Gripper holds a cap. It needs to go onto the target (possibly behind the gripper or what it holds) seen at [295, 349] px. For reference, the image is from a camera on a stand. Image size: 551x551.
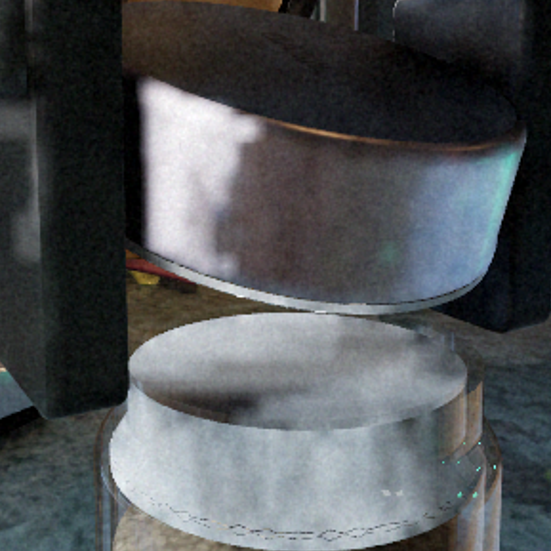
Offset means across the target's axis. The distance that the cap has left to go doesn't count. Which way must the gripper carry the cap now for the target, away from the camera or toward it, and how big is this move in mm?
Away from the camera, 2.1 mm.
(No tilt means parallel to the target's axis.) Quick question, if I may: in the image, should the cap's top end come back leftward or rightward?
It should come back 13° leftward.
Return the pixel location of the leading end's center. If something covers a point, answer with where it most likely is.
(277, 194)
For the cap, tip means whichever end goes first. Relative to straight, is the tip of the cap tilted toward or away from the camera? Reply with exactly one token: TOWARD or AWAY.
AWAY
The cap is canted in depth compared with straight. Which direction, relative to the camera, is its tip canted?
Away from the camera
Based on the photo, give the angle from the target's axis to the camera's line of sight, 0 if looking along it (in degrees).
71°
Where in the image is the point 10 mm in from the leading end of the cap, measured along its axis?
(298, 104)
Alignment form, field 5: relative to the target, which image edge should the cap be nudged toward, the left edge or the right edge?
Right edge
